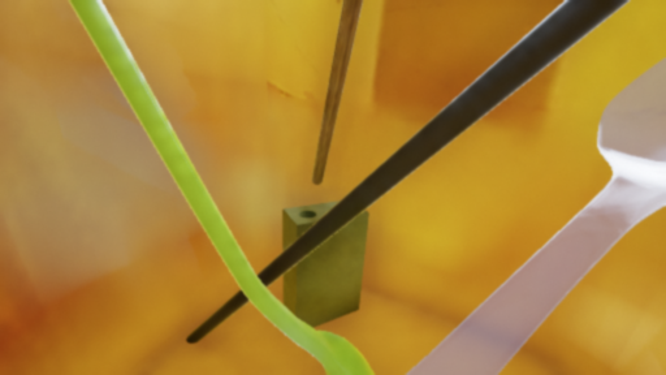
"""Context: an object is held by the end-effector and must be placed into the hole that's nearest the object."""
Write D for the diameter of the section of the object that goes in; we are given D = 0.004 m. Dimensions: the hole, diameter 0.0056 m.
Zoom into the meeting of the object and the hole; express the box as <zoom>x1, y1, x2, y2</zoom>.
<zoom>260, 110, 400, 250</zoom>
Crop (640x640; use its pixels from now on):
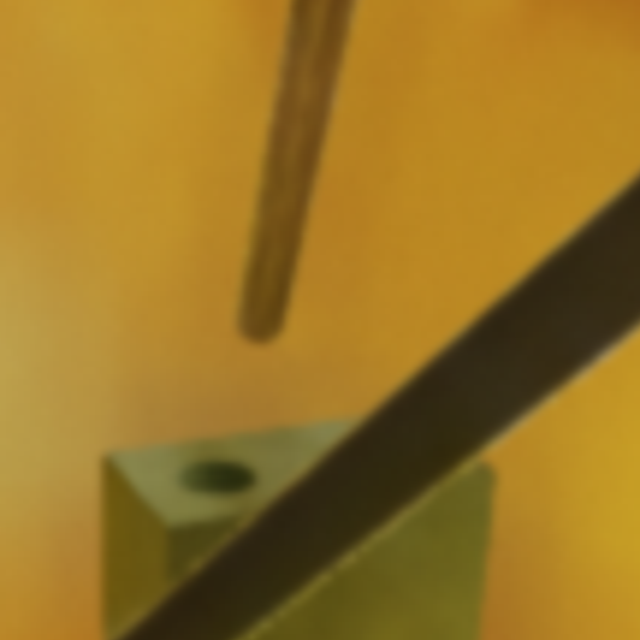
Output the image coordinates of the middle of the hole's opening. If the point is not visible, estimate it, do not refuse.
[216, 477]
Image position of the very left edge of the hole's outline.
[174, 476]
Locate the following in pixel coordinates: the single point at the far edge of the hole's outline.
[217, 461]
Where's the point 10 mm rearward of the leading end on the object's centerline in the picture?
[283, 203]
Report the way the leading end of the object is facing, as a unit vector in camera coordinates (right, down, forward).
[-0.21, 0.87, 0.45]
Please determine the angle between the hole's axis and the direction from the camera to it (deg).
66
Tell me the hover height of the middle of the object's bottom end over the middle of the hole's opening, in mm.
9
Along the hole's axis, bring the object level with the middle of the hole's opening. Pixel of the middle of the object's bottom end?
[251, 466]
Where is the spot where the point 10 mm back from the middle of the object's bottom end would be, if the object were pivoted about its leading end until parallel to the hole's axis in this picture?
[261, 194]
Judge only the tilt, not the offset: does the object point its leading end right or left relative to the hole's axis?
Left
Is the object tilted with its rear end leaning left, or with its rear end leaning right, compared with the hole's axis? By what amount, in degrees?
8° right
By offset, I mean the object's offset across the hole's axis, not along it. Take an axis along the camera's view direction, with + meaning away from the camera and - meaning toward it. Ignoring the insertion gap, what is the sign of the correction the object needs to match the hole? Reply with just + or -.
-
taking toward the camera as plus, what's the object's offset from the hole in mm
-2 mm
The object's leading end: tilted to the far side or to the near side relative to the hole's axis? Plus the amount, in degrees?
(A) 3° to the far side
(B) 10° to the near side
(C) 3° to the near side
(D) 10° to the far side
D
